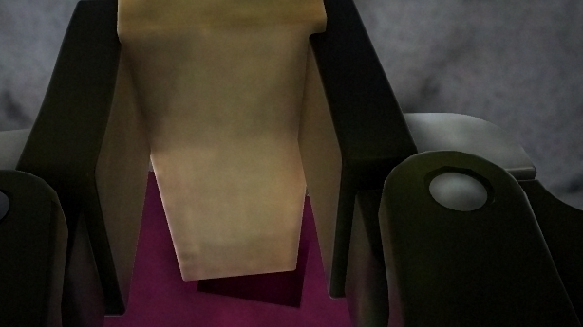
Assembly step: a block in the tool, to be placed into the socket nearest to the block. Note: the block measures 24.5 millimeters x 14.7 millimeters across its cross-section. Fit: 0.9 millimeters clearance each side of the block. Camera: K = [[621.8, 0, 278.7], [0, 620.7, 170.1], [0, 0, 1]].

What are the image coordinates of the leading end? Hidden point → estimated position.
(237, 246)
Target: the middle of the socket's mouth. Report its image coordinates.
(248, 263)
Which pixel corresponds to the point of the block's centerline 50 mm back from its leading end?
(227, 105)
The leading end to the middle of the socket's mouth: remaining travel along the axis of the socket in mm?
2.8 mm
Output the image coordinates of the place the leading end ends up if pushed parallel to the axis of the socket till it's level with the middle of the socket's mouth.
(237, 251)
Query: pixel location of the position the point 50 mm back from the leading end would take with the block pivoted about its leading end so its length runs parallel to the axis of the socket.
(232, 105)
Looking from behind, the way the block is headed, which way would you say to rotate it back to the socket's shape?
Clockwise.
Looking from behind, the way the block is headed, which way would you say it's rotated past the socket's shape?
Counterclockwise.
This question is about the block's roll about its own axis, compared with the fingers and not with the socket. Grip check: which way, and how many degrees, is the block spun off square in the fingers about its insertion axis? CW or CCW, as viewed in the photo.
CCW 2.3°
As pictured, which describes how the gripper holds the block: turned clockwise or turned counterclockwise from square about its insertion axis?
It's held turned counterclockwise from square.
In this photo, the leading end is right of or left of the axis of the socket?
left
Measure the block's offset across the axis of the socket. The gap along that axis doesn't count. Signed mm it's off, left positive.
2.3 mm
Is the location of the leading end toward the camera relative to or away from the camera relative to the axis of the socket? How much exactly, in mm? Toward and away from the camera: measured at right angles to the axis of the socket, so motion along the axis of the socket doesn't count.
away, 3.1 mm
